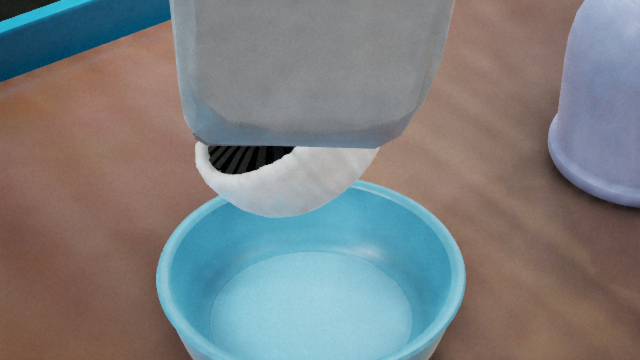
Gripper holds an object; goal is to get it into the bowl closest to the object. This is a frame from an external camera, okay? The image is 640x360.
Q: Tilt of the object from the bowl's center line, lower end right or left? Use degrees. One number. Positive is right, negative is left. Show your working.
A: Lower end at (323, 160)
10 mm back along its center line: (298, 131)
If it were straight, that would be at (323, 125)
The difference has a component of 25.0 px left
At about 4.47 px/mm, that's 25.0 / 4.47 = 5.6 mm
Its back end leans asin(5.6 / 10) = 34° that way, so its lower end points right
Answer: 34
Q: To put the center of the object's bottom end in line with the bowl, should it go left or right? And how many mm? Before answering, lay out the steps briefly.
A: Lower end at (323, 160), bowl at (310, 268)
Gap along the axis ≈ 28.8 mm
Pushed straight in, it lands at (323, 256)
Its miss has a component of 12.5 px right
Scale that way ≈ 4.22 px/mm
Offset = 12.5 / 4.22 = 3.0 mm
Answer: 3.0 mm left
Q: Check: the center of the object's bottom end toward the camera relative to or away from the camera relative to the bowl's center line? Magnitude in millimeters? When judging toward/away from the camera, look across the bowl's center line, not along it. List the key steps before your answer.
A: Lower end at (323, 160), bowl at (310, 268)
Gap along the axis ≈ 28.8 mm
Pushed straight in, it lands at (323, 256)
Its miss has a component of 11.9 px away from the camera
Scale that way ≈ 2.77 px/mm
Offset = 11.9 / 2.77 = 4.3 mm
Answer: 4.3 mm away
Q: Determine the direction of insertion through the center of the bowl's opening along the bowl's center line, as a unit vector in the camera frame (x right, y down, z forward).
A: [0.00, 0.79, 0.62]
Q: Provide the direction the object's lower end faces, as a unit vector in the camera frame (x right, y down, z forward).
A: [0.56, 0.65, 0.52]
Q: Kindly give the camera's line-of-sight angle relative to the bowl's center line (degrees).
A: 49
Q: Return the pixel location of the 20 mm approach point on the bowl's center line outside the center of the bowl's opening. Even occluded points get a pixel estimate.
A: (310, 202)
